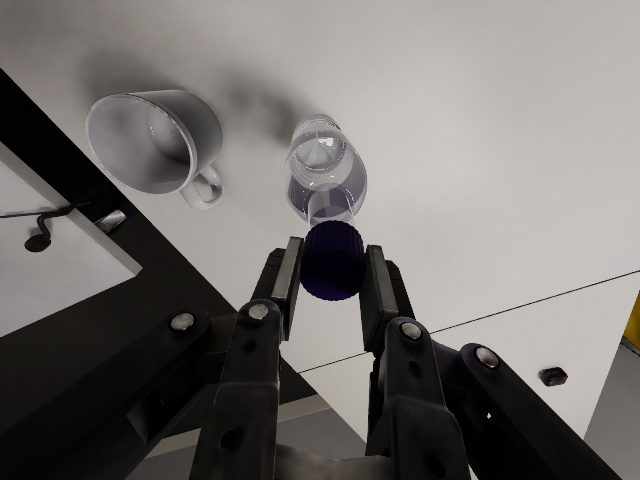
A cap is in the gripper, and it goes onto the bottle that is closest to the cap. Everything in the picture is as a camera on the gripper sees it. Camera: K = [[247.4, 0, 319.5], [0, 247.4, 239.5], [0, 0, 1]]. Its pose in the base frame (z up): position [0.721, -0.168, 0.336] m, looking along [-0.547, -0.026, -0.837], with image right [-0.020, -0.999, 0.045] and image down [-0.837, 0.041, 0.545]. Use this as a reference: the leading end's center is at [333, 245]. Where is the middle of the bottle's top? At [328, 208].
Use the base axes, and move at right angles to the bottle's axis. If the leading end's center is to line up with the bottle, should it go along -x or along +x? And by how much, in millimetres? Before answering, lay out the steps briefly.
Move right ≈ 0.8 mm, along [0.15, -0.99, 0.00]
Move to the far side ≈ -6.0 mm, along [-0.99, -0.15, 0.00]
x: 0.8 × 0.15 + -6.0 × -0.99 = 6.1 mm
Final answer: 6.1 mm +x
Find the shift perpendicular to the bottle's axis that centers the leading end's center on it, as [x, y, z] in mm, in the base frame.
[6.1, 0.1, 0.0]
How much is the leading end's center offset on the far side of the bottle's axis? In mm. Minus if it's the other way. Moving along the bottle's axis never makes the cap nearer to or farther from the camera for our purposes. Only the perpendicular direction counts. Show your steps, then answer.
Leading end at [333, 245], bottle at [328, 208]
Gap along the axis ≈ 30.8 mm
Pushed straight on, it lands at [329, 216]
Its miss has a component of 8.8 px to the far side
Scale that way ≈ 1.47 px/mm
Offset = 8.8 / 1.47 = 6.0 mm
Final answer: 6.0
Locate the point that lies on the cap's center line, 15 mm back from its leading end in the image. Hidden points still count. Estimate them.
[332, 263]
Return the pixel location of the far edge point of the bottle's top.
[332, 229]
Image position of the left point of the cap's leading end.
[304, 248]
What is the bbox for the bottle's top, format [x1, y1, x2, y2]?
[303, 183, 354, 230]
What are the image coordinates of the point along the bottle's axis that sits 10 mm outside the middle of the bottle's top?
[330, 215]
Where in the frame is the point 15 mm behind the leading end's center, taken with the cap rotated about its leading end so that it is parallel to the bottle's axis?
[336, 263]
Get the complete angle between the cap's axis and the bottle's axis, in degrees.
6
